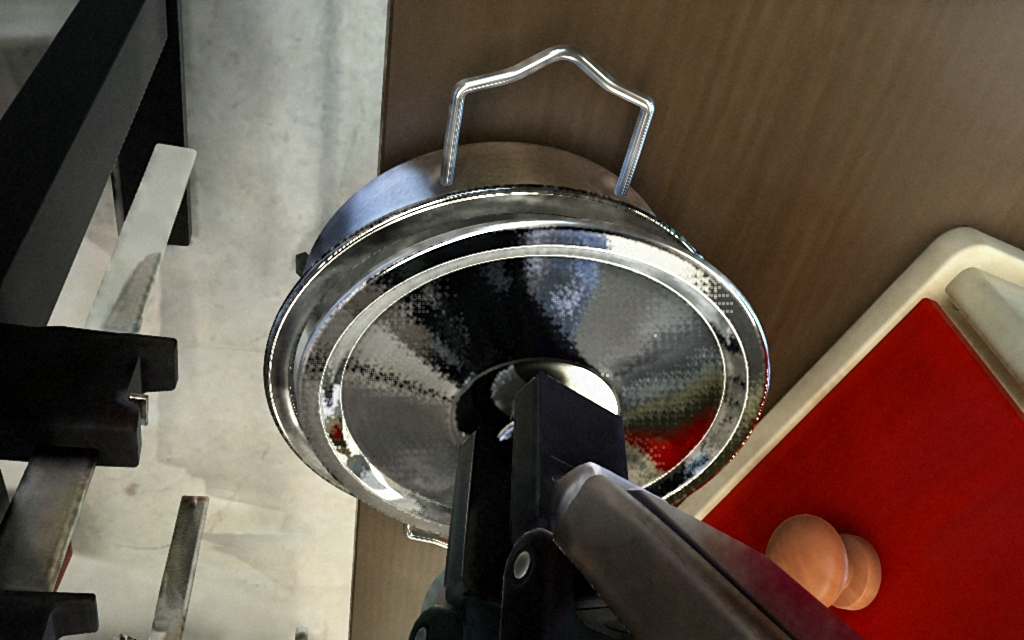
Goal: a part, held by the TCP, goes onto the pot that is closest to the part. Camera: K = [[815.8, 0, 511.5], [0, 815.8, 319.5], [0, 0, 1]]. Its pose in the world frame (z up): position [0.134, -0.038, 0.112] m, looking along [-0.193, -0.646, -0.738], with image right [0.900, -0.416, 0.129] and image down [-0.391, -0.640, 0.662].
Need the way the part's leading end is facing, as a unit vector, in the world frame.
[0.08, -0.03, -1.00]

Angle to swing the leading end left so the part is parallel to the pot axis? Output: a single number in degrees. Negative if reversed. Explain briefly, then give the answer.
Leading end at [533, 404]
10 mm back along its center line: [537, 441]
If it were straight, that would be at [541, 441]
The difference has a component of 4.1 px left
At about 4.97 px/mm, that's 4.1 / 4.97 = 0.8 mm
Its rear end leans asin(0.8 / 10) = 5° that way, so its leading end points right
Answer: 5

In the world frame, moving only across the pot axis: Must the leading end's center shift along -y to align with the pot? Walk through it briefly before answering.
Move right ≈ -5.6 mm, along [0.95, -0.30, 0.00]
Move farther from the camera ≈ -0.3 mm, along [-0.30, -0.95, 0.00]
y: -5.6 × -0.3 + -0.3 × -0.95 = 2.0 mm
Answer: no

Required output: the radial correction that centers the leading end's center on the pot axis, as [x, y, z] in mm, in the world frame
[-5.3, 1.9, 0.0]

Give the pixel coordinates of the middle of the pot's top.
[503, 386]

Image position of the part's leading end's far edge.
[555, 533]

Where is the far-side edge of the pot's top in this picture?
[530, 517]

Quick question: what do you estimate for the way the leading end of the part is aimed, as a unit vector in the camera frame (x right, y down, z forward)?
[-0.05, -0.67, 0.74]

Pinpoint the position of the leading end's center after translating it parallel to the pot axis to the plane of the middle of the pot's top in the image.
[529, 382]
